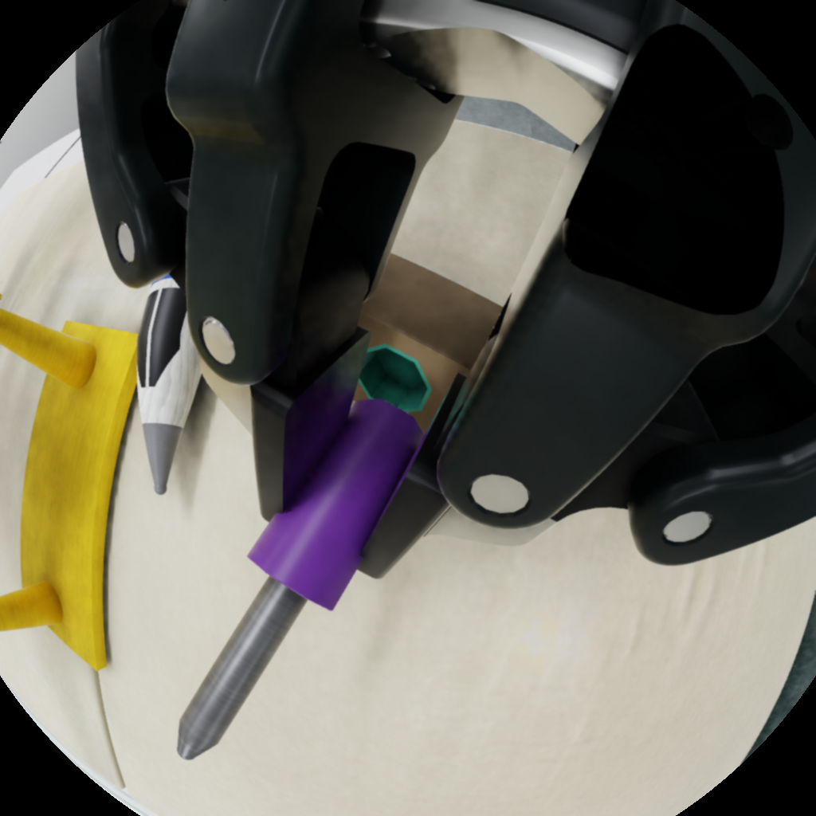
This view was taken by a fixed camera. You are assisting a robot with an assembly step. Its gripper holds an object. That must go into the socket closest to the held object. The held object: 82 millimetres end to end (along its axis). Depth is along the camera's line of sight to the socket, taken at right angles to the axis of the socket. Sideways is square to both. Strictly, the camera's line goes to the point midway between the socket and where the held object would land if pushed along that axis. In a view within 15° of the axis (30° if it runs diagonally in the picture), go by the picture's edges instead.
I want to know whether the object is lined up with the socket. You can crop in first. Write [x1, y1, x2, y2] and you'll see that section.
[160, 190, 660, 690]
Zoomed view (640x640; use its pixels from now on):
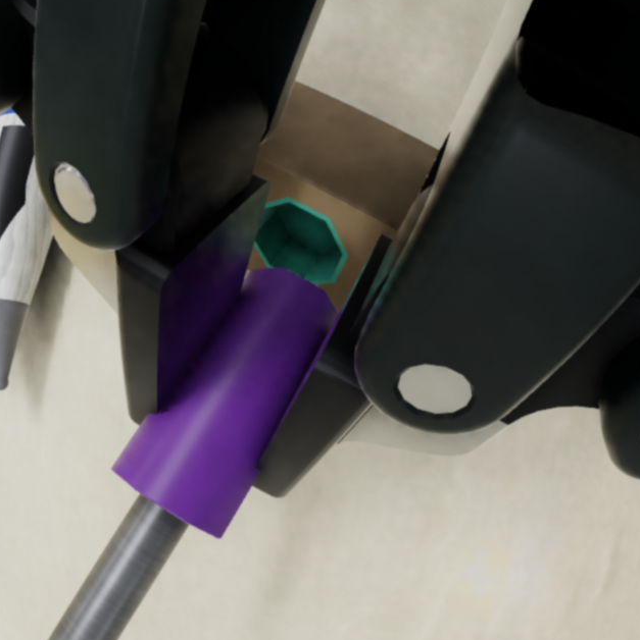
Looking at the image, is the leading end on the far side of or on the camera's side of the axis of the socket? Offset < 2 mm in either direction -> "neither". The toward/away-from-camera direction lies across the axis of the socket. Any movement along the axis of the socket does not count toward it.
camera's side
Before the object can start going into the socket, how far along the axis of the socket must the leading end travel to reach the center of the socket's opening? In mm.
14.6 mm
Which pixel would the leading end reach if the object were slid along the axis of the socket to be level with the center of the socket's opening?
(328, 251)
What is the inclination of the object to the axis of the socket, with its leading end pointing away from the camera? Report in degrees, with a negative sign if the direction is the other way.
-8
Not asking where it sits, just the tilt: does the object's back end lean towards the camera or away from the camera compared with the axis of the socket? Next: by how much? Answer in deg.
8° away
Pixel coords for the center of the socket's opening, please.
(295, 245)
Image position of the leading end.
(294, 303)
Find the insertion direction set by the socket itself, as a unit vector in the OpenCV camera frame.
[0.40, -0.63, 0.66]
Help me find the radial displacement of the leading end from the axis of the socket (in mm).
7.0
